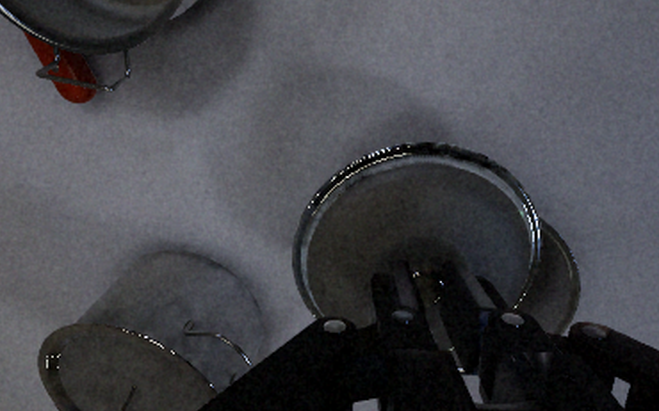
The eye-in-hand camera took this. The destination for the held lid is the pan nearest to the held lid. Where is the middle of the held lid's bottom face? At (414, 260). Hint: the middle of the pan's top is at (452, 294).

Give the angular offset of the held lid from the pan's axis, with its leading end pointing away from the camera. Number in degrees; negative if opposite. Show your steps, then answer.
If it were straight, the held lid would be seen about 36° from end-on
It's seen about 32° from end-on
Its back end leans 36 - 32 = 4° closer to the camera, so its leading end points farther from the camera
Answer: 4

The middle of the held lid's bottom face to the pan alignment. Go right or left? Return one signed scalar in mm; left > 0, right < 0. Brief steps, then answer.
Leading end at (414, 260), pan at (452, 294)
Gap along the axis ≈ 13.2 mm
Pushed straight on, it lands at (416, 242)
Its miss has a component of 37.4 px left
Scale that way ≈ 2.45 px/mm
Offset = 37.4 / 2.45 = 15.3 mm
Answer: -15.3

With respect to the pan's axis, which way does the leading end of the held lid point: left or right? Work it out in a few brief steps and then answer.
Leading end at (414, 260)
20 mm back along its center line: (423, 290)
If it were straight, that would be at (411, 293)
The difference has a component of 12.0 px right
At about 2.92 px/mm, that's 12.0 / 2.92 = 4.1 mm
Its back end leans asin(4.1 / 20) = 12° that way, so its leading end points left
Answer: Left

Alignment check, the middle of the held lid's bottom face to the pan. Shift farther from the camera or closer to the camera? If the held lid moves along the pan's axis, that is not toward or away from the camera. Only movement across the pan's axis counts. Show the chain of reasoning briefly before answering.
Leading end at (414, 260), pan at (452, 294)
Gap along the axis ≈ 13.2 mm
Pushed straight on, it lands at (416, 242)
Its miss has a component of 49.7 px closer to the camera
Scale that way ≈ 1.93 px/mm
Offset = 49.7 / 1.93 = 25.8 mm
Answer: Farther
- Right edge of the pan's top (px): (579, 302)
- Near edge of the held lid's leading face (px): (413, 142)
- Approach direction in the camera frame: [0.22, -0.50, 0.84]
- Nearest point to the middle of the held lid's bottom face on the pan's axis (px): (452, 314)
